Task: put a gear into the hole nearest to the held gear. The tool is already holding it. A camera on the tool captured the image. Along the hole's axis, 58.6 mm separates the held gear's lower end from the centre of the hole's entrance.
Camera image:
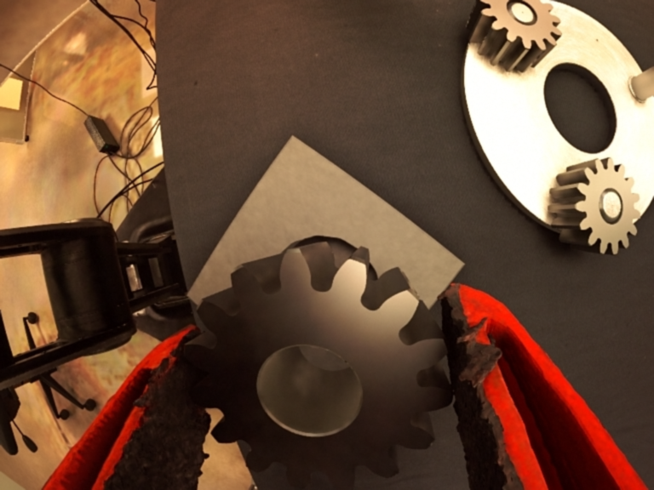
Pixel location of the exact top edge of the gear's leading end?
(332, 241)
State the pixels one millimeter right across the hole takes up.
2.5
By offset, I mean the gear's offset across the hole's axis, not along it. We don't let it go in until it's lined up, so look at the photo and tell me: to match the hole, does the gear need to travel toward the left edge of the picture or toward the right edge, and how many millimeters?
Toward the left edge, 12.2 mm
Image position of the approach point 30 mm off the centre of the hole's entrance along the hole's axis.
(305, 315)
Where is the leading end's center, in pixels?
(331, 338)
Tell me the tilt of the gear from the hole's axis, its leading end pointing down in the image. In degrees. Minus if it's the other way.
1
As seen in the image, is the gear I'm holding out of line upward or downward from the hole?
upward
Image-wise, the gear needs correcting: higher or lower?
Lower
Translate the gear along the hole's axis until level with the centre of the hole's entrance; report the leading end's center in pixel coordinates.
(351, 286)
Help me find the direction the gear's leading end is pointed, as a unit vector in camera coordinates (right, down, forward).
[0.15, -0.05, 0.99]
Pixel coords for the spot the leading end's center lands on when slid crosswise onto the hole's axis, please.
(278, 349)
